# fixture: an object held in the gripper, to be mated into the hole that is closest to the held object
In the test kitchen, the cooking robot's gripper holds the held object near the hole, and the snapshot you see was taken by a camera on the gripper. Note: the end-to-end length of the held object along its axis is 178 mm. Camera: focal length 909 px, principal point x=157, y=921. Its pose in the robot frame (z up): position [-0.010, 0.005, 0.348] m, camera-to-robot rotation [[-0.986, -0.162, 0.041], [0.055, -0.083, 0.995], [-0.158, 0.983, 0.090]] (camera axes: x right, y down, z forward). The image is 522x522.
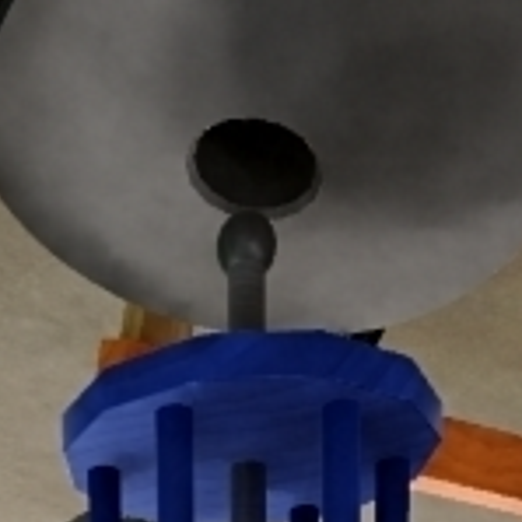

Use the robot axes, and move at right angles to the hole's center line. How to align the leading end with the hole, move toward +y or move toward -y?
+y

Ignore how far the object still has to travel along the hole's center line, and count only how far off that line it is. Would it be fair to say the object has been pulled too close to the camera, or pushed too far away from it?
pulled

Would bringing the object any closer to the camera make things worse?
Yes

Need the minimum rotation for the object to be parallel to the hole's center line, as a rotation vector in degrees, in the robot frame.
[1, 10, 0]

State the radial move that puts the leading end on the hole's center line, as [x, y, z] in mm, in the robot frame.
[0.1, 4.2, 0.0]

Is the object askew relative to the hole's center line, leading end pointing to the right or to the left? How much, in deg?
Left, 10.0 deg
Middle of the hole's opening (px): x=254, y=172
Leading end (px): x=246, y=214
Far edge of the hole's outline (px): x=247, y=216
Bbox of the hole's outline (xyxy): [190, 121, 318, 217]
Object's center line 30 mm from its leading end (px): x=247, y=452
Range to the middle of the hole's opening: 16.0 cm
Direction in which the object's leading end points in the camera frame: [-0.02, -1.00, -0.10]
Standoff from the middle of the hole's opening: 8.2 mm
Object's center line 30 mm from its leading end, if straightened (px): x=209, y=448
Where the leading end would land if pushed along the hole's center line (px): x=256, y=149
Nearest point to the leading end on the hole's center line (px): x=244, y=236
